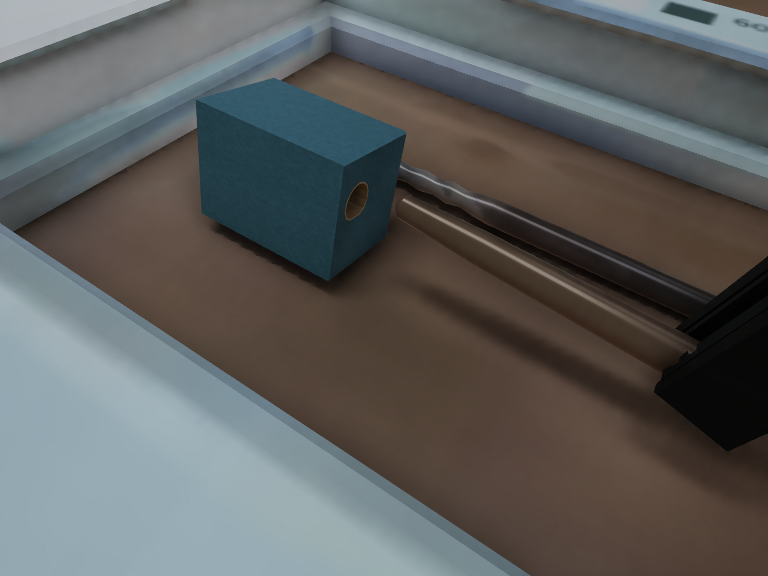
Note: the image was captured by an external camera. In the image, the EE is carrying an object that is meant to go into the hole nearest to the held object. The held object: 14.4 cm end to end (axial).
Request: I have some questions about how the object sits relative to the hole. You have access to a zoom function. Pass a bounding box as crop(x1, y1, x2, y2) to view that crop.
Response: crop(300, 70, 550, 320)
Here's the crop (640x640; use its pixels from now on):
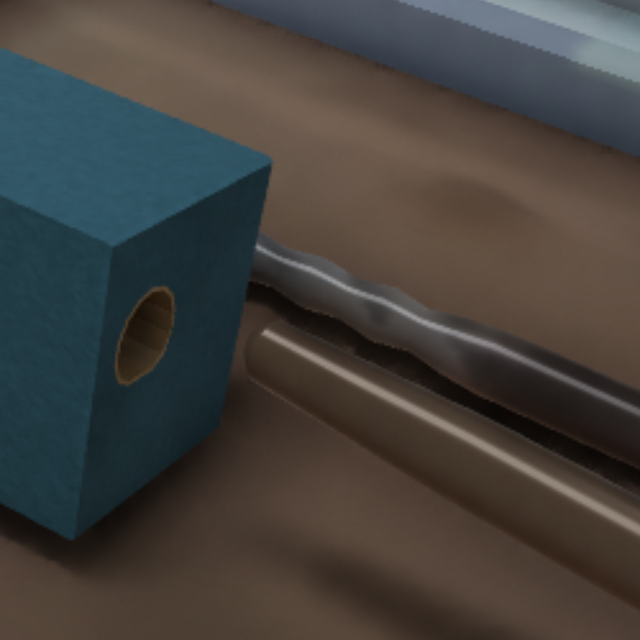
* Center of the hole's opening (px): (146, 336)
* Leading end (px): (251, 342)
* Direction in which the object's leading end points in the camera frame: [-0.83, -0.50, 0.26]
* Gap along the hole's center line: 9.4 mm
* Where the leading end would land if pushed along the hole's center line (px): (162, 301)
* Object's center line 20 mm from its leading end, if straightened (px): (455, 435)
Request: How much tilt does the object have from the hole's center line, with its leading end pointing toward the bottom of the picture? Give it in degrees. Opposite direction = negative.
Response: -3.9
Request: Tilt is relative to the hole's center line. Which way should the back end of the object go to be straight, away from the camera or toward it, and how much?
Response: Toward the camera, 2.9 degrees.
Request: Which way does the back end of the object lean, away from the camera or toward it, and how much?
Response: Away from the camera, 2.9 degrees.
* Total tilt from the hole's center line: 4.8°
